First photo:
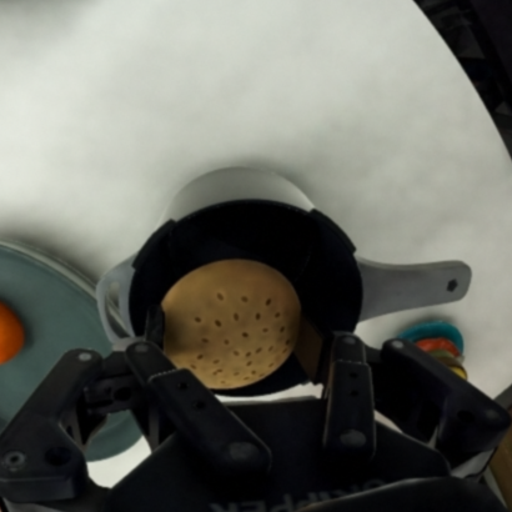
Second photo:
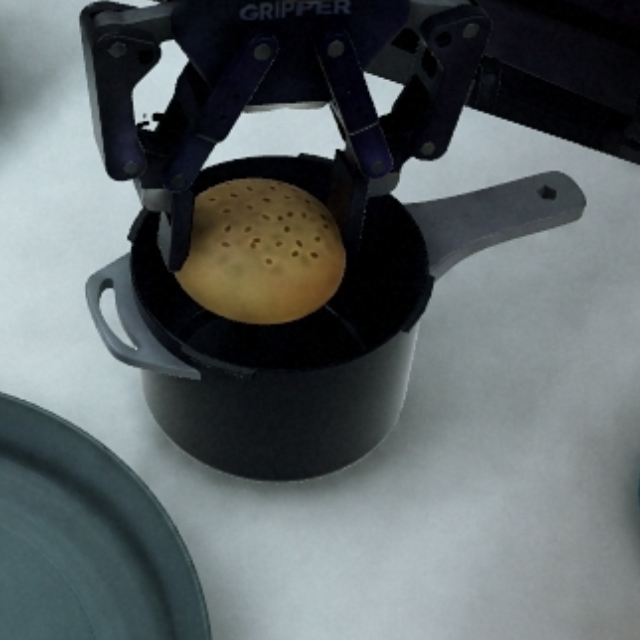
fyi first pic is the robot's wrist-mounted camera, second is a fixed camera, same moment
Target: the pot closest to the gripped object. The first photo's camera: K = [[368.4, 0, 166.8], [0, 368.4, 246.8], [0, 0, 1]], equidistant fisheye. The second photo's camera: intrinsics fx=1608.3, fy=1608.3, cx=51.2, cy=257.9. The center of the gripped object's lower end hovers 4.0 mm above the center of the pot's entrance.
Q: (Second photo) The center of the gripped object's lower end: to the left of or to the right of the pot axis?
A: Left

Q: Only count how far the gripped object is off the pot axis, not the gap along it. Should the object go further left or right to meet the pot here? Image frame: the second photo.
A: right

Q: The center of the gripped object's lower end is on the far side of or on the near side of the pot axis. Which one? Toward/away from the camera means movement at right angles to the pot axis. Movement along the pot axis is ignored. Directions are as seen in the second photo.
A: Near side

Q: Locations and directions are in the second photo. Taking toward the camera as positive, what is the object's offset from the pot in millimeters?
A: 4 mm

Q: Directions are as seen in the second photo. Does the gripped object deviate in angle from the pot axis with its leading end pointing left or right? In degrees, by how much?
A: 5.5° left

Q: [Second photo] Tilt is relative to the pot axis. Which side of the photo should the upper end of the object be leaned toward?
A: The left.

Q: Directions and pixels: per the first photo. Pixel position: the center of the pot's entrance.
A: [247, 315]

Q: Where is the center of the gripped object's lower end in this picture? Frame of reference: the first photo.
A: [228, 323]

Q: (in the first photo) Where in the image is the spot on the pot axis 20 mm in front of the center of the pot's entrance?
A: [250, 342]

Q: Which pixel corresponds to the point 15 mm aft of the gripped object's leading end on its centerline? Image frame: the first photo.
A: [232, 343]

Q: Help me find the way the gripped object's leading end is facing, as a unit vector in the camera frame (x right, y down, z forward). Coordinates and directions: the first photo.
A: [0.03, -0.42, 0.91]

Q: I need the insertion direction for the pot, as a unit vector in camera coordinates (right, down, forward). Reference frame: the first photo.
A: [0.13, -0.41, 0.90]

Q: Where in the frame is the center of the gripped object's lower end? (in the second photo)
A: [256, 259]

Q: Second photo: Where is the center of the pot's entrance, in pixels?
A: [278, 258]

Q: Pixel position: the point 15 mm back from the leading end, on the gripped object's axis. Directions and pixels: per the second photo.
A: [261, 231]

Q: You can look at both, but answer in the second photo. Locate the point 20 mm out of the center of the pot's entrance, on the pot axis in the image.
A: [279, 222]

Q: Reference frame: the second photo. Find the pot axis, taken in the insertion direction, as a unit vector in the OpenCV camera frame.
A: [0.07, 0.67, 0.73]

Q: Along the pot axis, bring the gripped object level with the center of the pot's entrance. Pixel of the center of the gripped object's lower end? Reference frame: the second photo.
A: [256, 266]

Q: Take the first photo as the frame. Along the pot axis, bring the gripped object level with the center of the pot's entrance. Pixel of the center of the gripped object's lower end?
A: [228, 318]

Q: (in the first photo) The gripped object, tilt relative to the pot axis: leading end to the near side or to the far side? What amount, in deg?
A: 1.2° to the near side
